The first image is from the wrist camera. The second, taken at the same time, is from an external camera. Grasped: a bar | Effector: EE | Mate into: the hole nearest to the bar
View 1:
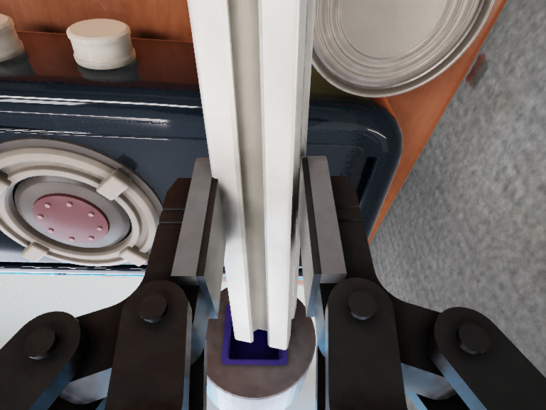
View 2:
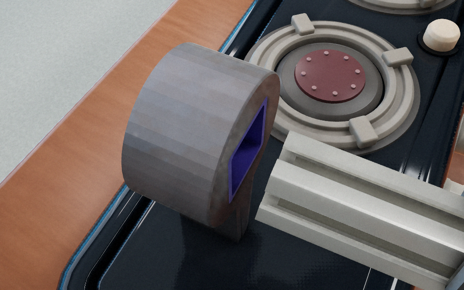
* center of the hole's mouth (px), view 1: [255, 332]
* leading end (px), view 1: [266, 320]
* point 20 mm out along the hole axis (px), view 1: [257, 308]
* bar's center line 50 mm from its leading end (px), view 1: [263, 230]
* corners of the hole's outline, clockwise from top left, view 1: [230, 307], [281, 308], [282, 359], [226, 359]
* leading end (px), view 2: [272, 174]
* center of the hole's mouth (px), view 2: [247, 151]
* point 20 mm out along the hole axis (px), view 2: [308, 176]
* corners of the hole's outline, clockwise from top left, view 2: [264, 103], [260, 145], [231, 197], [231, 159]
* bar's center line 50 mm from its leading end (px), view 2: [435, 239]
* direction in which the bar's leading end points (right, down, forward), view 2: [-0.92, -0.36, 0.14]
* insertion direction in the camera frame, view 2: [-0.90, -0.37, 0.25]
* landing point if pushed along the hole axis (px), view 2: [241, 162]
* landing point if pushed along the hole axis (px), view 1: [265, 332]
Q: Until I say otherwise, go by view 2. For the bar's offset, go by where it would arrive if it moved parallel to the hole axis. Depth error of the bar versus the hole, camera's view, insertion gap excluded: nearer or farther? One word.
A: nearer
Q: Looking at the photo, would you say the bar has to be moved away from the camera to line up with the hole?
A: Yes
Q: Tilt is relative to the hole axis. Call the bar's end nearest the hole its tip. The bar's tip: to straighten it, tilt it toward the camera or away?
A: Away, by 7°.
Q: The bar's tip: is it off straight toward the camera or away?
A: Toward, by 7°.
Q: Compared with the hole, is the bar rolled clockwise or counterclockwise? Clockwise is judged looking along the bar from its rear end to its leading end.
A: clockwise
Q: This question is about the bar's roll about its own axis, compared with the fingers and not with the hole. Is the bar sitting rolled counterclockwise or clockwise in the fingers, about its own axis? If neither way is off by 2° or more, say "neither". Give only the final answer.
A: clockwise
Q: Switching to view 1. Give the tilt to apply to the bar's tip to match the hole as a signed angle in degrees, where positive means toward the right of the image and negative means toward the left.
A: -4°
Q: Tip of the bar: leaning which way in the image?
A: Right
